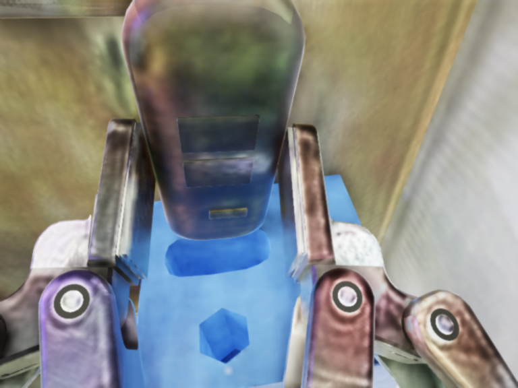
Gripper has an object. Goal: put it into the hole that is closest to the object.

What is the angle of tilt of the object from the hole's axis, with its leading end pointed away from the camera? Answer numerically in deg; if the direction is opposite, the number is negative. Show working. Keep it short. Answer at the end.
Leading end at (217, 229)
50 mm back along its center line: (216, 146)
If it were straight, that would be at (190, 124)
The difference has a component of 23.0 px nearer to the camera
At about 2.18 px/mm, that's 23.0 / 2.18 = 10.6 mm
Its rear end leans asin(10.6 / 50) = 12° that way, so its leading end points further from the camera
=> +12
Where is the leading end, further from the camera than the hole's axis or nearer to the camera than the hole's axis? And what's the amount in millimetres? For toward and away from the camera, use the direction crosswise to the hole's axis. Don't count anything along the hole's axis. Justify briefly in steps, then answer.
Leading end at (217, 229), hole at (217, 252)
Gap along the axis ≈ 3.0 mm
Pushed straight in, it lands at (218, 233)
Its miss has a component of 17.8 px further from the camera
Scale that way ≈ 2.09 px/mm
Offset = 17.8 / 2.09 = 8.5 mm
=> Further, 8.5 mm
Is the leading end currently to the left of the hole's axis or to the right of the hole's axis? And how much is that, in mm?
Right, 2.0 mm
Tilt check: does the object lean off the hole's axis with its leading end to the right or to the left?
Left
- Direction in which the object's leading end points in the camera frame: [-0.09, 0.54, 0.84]
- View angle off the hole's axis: 35°
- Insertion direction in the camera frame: [0.07, 0.68, 0.73]
